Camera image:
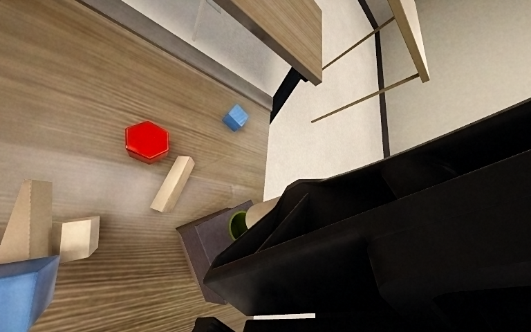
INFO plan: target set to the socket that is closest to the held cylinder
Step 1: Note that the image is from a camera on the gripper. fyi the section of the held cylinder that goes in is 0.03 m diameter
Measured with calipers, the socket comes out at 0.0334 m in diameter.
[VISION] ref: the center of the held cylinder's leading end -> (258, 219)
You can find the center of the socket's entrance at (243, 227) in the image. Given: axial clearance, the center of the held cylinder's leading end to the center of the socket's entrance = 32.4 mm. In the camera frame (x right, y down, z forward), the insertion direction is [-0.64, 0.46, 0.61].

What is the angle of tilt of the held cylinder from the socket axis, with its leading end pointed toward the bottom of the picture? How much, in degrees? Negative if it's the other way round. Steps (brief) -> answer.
Leading end at (258, 219)
10 mm back along its center line: (263, 218)
If it were straight, that would be at (264, 216)
The difference has a component of 1.1 px toward the bottom of the picture
At about 1.08 px/mm, that's 1.1 / 1.08 = 1.0 mm
Its back end leans asin(1.0 / 10) = 6° that way, so its leading end points toward the top of the picture
So: -6
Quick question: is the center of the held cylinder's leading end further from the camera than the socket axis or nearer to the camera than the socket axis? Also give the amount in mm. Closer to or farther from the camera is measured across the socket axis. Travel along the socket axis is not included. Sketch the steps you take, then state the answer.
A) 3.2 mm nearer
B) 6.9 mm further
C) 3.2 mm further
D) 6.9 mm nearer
Leading end at (258, 219), socket at (243, 227)
Gap along the axis ≈ 32.4 mm
Pushed straight in, it lands at (240, 226)
Its miss has a component of 2.4 px nearer to the camera
Scale that way ≈ 0.74 px/mm
Offset = 2.4 / 0.74 = 3.2 mm
So: A
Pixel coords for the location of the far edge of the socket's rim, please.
(254, 222)
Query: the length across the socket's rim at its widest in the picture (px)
30 px
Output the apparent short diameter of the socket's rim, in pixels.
24 px
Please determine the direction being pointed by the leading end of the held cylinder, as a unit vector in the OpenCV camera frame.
[-0.55, 0.36, 0.75]
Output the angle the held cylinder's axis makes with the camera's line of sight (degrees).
31 degrees
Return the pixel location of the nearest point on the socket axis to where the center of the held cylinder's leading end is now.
(261, 219)
